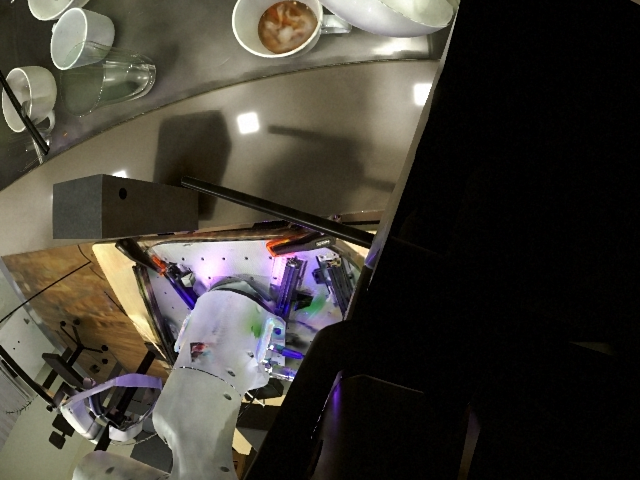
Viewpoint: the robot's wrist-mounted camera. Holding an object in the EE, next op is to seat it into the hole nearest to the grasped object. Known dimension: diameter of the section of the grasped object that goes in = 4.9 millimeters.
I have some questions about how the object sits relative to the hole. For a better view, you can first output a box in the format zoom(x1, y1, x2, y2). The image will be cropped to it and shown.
zoom(80, 100, 240, 260)
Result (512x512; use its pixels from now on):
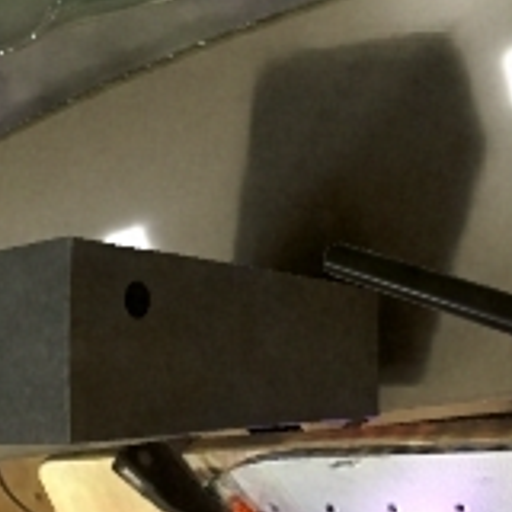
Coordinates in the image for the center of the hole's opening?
(137, 299)
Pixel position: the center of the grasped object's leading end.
(330, 257)
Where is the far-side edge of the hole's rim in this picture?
(149, 298)
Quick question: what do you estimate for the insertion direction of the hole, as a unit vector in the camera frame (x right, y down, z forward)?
[-1.00, 0.00, 0.10]
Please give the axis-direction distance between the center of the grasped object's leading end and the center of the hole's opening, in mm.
32
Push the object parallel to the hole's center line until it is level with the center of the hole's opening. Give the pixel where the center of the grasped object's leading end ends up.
(165, 275)
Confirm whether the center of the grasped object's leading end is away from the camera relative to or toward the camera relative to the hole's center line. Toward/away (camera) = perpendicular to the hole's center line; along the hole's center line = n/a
away
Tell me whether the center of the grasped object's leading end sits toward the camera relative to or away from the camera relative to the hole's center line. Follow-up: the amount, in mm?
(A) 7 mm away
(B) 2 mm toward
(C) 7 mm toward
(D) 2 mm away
A
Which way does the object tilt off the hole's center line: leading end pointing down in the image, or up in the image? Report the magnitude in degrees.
17° up
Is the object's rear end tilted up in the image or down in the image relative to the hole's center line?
down
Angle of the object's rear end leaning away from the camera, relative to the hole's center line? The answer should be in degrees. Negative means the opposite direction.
-7
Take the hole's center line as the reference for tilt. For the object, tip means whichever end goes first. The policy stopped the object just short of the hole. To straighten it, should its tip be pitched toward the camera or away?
Its tip should be pitched toward the camera.
